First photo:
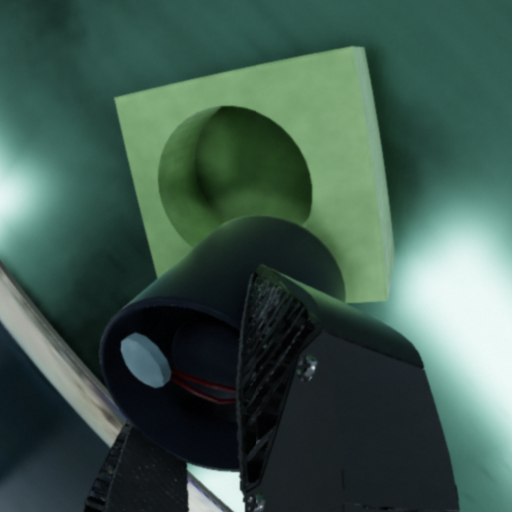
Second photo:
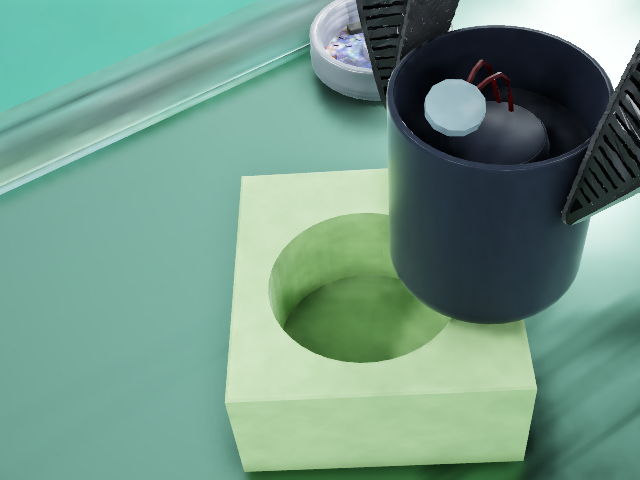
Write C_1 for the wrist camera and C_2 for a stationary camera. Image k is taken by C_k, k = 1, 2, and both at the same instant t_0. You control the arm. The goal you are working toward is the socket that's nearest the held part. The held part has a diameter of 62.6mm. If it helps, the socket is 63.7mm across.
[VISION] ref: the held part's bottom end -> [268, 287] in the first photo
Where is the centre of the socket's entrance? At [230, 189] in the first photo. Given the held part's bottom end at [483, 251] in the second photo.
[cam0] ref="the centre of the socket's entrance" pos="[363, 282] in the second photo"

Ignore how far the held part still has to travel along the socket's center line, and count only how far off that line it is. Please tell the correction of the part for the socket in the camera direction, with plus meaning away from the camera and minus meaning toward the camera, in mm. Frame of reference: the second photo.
-12.4 mm
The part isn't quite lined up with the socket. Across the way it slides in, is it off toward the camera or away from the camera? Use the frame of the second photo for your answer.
away
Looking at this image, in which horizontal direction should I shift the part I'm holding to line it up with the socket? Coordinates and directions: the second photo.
To the left.
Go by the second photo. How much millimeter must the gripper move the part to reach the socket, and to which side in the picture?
39.5 mm to the left
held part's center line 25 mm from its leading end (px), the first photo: [246, 319]
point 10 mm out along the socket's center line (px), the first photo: [220, 196]
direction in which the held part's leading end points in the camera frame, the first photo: [0.40, -0.22, 0.89]
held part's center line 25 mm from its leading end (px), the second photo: [488, 199]
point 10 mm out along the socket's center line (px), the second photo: [362, 263]
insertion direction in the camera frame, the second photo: [0.07, 0.66, 0.74]
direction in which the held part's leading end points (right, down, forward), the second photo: [0.07, 0.66, 0.75]
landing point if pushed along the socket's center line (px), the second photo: [482, 256]
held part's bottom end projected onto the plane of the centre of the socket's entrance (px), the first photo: [270, 284]
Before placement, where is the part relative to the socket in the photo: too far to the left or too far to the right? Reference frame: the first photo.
It's too far to the right.
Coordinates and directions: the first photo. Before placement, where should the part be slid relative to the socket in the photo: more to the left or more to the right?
It should be slid more to the left.
